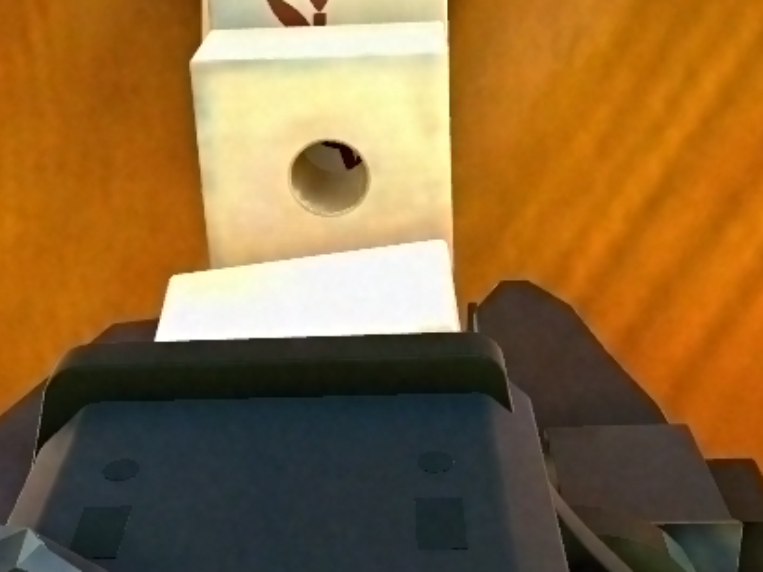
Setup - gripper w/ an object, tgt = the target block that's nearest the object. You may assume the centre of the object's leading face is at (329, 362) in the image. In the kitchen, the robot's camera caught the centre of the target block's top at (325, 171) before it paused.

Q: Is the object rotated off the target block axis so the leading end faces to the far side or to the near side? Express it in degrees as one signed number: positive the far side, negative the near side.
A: -10
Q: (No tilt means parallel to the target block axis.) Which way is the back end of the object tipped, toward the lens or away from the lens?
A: Away from the lens
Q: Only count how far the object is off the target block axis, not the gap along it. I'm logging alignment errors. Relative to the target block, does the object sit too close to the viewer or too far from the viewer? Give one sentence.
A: It sits too far from the viewer.
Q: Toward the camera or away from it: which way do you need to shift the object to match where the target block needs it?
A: Toward
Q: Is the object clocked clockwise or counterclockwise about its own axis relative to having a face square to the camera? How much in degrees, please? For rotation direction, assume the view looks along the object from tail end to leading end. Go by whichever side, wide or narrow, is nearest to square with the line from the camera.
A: Counterclockwise, 12 degrees
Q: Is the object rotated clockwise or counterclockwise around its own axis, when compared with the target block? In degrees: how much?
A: Counterclockwise, 6 degrees
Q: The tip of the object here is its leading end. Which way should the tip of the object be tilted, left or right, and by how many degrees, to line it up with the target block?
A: Right, 3 degrees
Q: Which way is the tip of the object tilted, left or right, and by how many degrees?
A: Left, 3 degrees
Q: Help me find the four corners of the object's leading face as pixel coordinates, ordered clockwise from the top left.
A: (168, 274), (446, 236), (477, 442), (225, 474)
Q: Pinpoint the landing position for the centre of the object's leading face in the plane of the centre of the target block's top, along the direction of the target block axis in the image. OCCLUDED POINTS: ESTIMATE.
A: (336, 307)
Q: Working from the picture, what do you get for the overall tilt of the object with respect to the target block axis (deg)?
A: 10 degrees
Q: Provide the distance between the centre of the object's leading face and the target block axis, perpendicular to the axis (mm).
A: 18.0 mm
